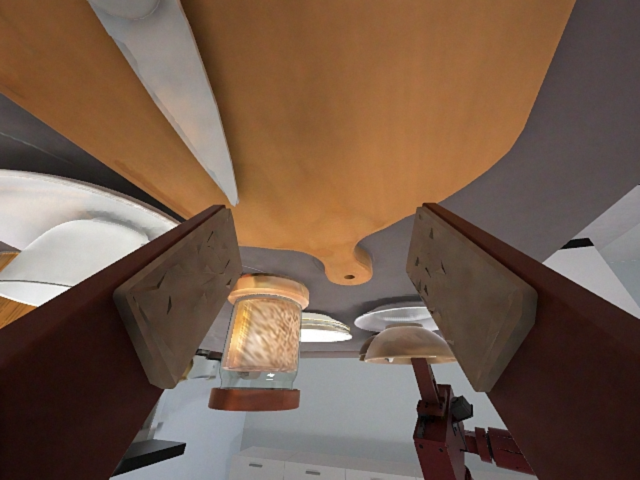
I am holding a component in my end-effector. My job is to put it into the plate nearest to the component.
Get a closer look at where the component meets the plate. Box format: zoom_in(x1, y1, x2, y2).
zoom_in(290, 170, 550, 430)
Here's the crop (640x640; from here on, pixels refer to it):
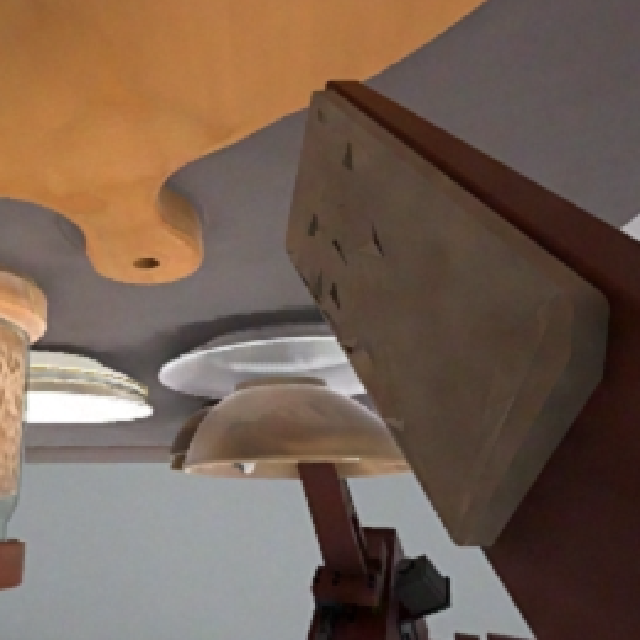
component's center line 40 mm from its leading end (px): (291, 455)
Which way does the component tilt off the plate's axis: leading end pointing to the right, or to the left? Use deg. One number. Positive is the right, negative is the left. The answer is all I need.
0
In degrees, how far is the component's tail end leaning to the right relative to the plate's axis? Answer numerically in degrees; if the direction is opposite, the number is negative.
0
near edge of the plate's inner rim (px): (286, 341)
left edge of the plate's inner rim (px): (165, 382)
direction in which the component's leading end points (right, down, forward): [0.02, -0.84, 0.54]
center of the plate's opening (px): (291, 375)
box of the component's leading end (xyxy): [233, 375, 328, 394]
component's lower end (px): (279, 385)
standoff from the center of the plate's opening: 8.5 mm
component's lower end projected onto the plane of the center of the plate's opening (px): (277, 372)
